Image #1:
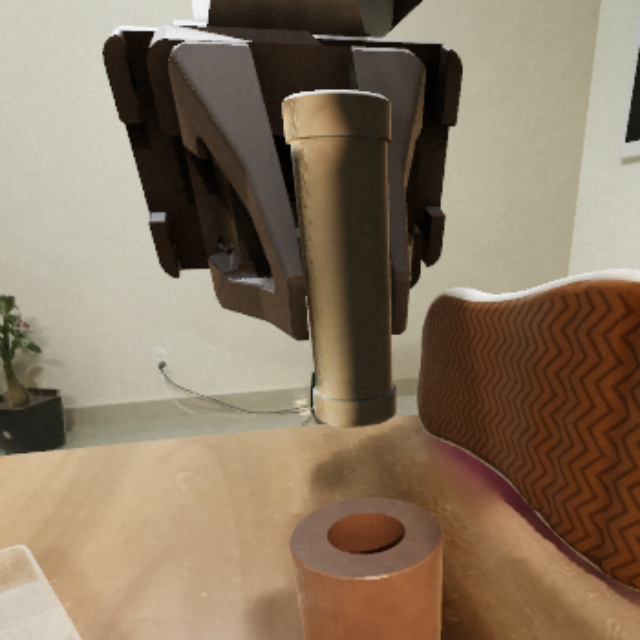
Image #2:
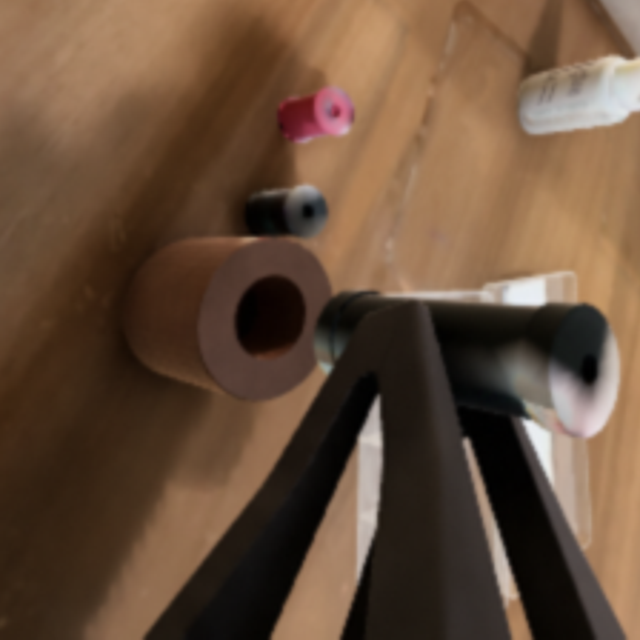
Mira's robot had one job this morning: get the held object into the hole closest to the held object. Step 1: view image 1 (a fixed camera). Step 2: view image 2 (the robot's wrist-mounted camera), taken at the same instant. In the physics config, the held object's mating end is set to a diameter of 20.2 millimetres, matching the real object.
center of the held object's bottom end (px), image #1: (356, 414)
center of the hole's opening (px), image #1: (366, 532)
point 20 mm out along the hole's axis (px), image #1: (361, 466)
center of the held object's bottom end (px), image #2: (348, 334)
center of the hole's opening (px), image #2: (271, 316)
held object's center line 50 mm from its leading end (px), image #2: (527, 360)
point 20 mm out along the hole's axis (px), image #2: (316, 322)
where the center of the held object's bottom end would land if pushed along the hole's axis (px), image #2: (269, 323)
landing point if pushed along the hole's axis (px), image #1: (364, 529)

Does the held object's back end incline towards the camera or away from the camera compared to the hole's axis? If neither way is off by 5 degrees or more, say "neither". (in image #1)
neither

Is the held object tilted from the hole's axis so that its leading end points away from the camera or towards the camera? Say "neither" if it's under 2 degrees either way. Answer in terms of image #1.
neither

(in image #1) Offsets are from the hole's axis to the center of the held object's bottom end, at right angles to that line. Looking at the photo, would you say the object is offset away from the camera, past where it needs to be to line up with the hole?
Yes

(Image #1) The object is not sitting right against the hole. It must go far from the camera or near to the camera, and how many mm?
Near to the camera, by 2 mm.

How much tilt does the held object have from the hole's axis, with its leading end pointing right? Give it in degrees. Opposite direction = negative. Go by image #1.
0

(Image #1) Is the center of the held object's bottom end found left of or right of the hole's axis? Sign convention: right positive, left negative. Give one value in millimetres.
0

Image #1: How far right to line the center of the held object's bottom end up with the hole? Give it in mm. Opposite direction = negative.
0

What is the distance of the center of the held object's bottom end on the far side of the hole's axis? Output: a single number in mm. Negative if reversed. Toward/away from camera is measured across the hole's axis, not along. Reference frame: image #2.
0
